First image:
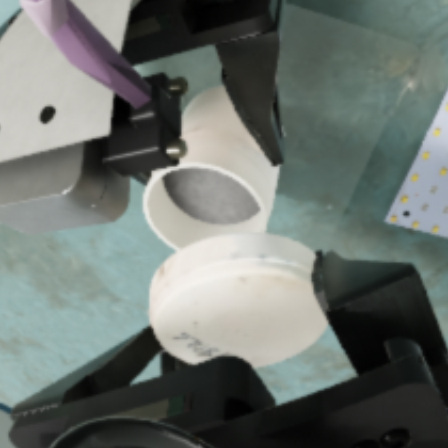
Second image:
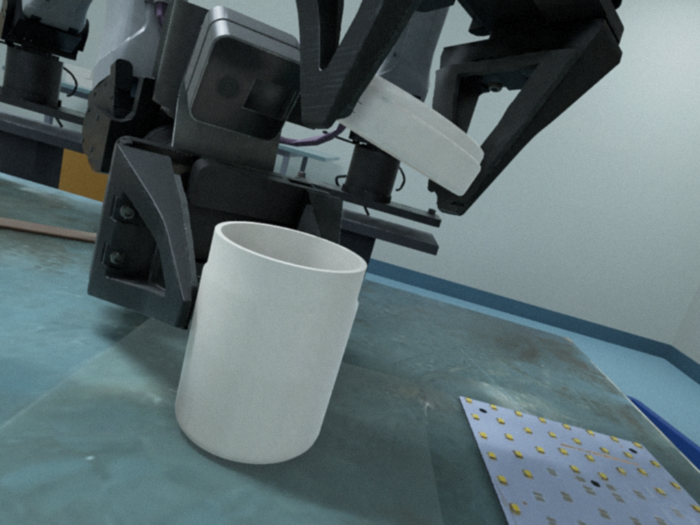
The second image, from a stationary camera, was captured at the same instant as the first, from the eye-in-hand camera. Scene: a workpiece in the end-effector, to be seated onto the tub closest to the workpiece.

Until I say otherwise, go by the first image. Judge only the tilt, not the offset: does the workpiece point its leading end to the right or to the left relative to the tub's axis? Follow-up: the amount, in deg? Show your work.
Leading end at (239, 291)
10 mm back along its center line: (242, 314)
If it were straight, that would be at (234, 313)
The difference has a component of 7.9 px to the right
At about 2.94 px/mm, that's 7.9 / 2.94 = 2.7 mm
Its rear end leans asin(2.7 / 10) = 16° that way, so its leading end points to the left
Final answer: Left, 16°

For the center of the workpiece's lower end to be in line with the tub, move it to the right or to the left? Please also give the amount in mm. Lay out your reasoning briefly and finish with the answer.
Leading end at (239, 291), tub at (203, 215)
Gap along the axis ≈ 39.4 mm
Pushed straight on, it lands at (255, 219)
Its miss has a component of 50.6 px to the right
Scale that way ≈ 2.43 px/mm
Offset = 50.6 / 2.43 = 20.8 mm
Final answer: Left, 20.8 mm

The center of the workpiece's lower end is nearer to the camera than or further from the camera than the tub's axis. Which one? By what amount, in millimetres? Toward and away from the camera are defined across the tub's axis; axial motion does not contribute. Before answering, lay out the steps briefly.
The first image: leading end at (239, 291), tub at (203, 215)
The second image: leading end at (382, 148), tub at (292, 244)
Let g be the gap along the axis, d the offset away from the first image's camera, and s the offset to the right in the first image
s ≈ 20.9 mm
In the first image it looks 21.6 mm out along the axis: 0.68 g + 0.73 d - 0.05 s = 21.6
In the second image it looks 39.3 mm out along the axis: 0.97 g - 0.22 d - 0.02 s = 39.3
Solving: g = 39.6 mm, d = -5.9 mm
Final answer: Nearer, 5.9 mm
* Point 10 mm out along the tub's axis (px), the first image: (198, 231)
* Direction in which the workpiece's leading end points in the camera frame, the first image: [-0.15, -0.60, 0.79]
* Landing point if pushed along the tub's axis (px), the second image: (351, 257)
